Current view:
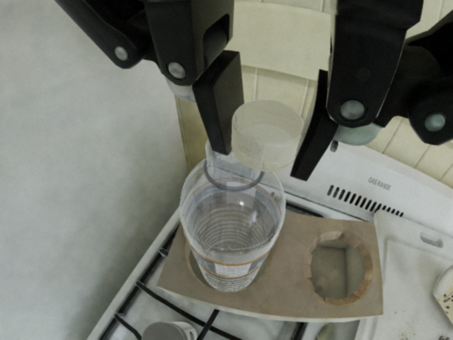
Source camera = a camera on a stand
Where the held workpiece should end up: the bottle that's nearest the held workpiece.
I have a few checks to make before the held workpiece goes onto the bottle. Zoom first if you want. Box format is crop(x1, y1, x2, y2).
crop(160, 20, 350, 210)
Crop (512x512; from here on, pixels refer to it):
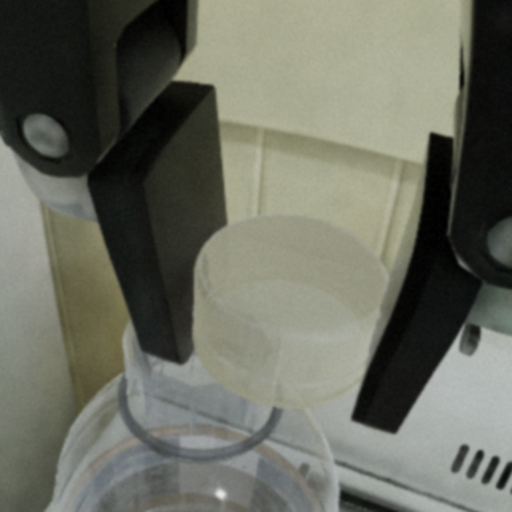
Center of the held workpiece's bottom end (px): (284, 334)
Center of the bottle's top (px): (202, 343)
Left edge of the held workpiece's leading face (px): (193, 325)
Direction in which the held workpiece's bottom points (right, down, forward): [0.04, 0.59, 0.81]
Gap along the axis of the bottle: 4 mm
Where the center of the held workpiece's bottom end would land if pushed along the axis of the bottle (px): (281, 352)
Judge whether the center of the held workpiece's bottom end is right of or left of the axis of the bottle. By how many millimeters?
Right, 12 mm
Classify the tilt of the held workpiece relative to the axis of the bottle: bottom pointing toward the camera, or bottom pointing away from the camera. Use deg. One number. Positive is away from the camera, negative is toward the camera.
7
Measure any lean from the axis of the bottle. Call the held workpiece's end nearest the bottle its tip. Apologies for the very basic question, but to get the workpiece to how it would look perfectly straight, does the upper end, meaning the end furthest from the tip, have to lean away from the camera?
Yes
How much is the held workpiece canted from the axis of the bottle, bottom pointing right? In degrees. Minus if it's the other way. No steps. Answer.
1
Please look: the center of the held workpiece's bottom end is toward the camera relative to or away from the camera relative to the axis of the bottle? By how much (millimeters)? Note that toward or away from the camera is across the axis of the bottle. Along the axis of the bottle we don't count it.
0 mm
